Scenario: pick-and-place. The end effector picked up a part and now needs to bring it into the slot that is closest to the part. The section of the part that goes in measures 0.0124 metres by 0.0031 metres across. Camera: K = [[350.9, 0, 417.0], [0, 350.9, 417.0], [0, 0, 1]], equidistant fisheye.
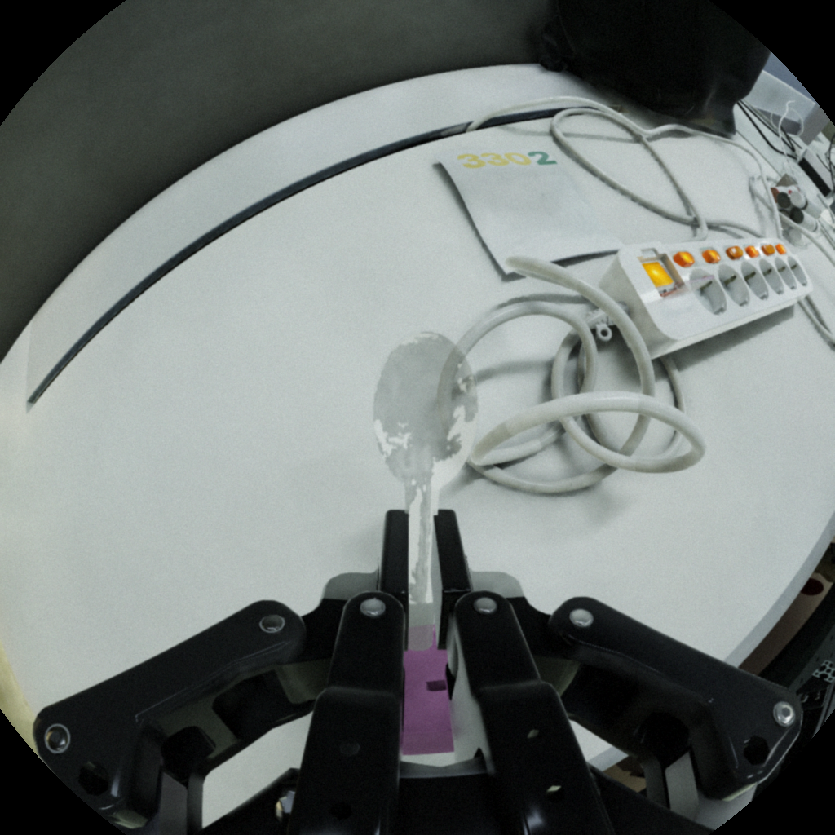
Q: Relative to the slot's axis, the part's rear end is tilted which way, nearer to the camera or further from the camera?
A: nearer
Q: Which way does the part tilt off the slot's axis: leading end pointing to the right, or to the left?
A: left
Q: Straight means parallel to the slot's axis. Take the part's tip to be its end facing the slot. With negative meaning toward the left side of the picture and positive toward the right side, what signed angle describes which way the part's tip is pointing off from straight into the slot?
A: -13°
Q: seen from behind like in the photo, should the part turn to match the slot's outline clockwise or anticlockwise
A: anticlockwise
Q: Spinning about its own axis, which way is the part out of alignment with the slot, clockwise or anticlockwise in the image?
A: It's out clockwise.
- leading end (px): [415, 648]
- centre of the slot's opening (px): [442, 685]
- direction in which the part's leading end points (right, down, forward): [-0.03, 0.95, 0.30]
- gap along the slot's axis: 34.6 mm
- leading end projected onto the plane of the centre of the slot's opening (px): [431, 686]
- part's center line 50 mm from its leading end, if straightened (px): [383, 561]
